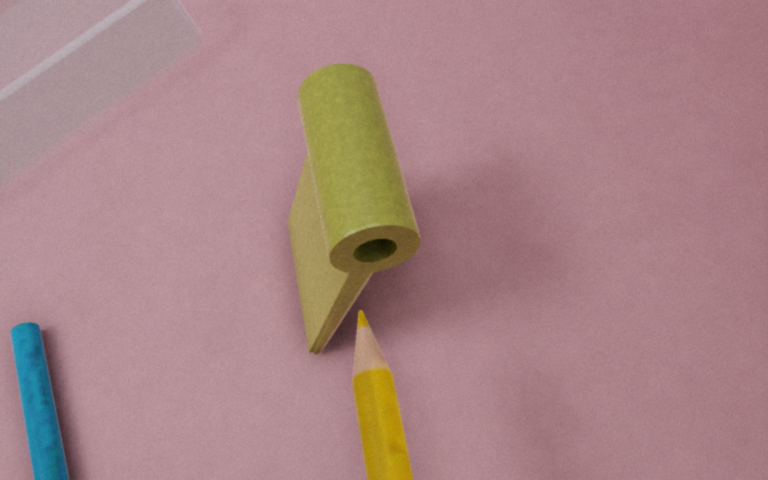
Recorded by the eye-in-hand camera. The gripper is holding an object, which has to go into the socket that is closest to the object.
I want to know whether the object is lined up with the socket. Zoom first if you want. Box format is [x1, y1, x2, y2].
[170, 130, 480, 440]
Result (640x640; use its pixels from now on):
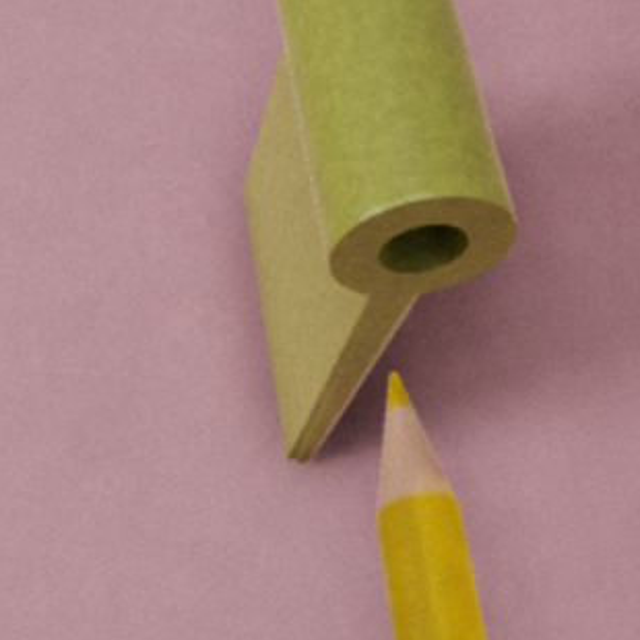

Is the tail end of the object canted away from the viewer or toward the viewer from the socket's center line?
toward

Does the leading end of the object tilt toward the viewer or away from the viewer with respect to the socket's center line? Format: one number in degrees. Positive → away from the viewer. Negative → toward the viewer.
3

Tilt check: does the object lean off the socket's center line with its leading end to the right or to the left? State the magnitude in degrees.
right, 2°

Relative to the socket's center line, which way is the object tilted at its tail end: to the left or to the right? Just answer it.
left

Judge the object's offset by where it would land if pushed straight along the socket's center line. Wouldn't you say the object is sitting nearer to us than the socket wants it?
No

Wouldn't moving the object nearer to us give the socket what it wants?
Yes

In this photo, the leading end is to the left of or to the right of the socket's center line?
left

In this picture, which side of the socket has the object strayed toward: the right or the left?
It has strayed toward the left.
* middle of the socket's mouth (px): (423, 249)
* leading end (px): (393, 373)
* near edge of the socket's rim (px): (419, 226)
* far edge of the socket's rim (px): (427, 271)
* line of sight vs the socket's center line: 61°
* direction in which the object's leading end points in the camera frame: [-0.18, -0.82, 0.54]
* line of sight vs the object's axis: 63°
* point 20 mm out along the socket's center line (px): (473, 456)
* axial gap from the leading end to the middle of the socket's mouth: 8.6 mm
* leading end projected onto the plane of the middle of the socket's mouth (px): (375, 291)
